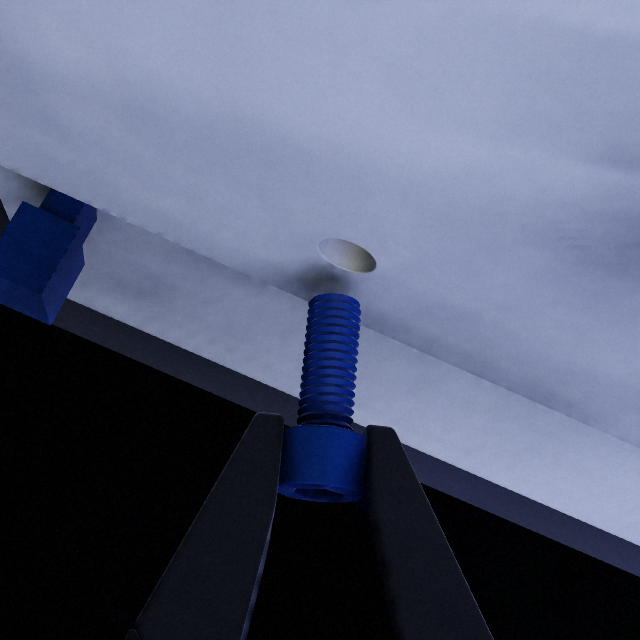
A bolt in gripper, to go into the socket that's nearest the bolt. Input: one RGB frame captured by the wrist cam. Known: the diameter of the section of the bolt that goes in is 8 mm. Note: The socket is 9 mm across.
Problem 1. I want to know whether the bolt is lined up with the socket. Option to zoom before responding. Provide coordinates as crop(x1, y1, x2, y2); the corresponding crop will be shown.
crop(100, 140, 460, 500)
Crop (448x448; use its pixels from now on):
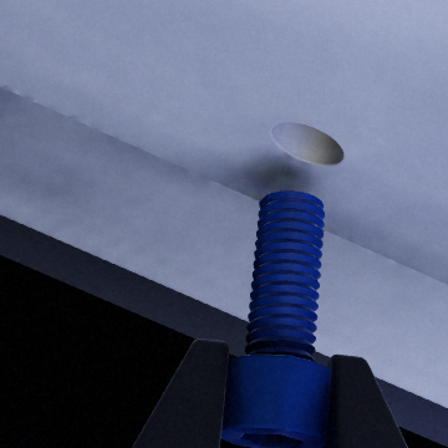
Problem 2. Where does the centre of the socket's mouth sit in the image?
(307, 145)
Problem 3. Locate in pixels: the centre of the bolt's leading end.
(292, 205)
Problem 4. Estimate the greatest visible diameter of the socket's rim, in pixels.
75
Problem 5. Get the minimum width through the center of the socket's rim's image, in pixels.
34
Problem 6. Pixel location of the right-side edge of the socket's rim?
(342, 159)
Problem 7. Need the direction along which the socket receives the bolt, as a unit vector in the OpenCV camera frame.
[0.35, -0.86, 0.36]
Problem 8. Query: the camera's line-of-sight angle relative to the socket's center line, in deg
63
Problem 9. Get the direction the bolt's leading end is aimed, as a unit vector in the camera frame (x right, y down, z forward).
[0.09, -0.91, 0.39]
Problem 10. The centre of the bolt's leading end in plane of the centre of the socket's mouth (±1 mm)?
No
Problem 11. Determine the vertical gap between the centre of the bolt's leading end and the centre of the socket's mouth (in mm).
6
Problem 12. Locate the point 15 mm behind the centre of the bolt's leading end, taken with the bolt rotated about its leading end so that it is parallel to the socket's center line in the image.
(247, 315)
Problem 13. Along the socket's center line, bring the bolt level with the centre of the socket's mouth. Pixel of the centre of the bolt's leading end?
(309, 163)
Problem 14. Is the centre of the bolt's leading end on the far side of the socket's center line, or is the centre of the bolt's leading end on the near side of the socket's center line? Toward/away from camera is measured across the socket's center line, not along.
Far side
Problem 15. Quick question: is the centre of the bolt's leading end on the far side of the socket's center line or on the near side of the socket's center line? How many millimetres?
4 mm to the far side
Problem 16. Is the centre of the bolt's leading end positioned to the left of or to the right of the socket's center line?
Right
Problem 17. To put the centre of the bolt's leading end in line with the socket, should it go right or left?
Left
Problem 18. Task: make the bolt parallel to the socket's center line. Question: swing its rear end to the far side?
Yes
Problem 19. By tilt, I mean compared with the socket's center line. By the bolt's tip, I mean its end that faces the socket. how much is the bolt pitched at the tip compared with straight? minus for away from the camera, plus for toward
-3°
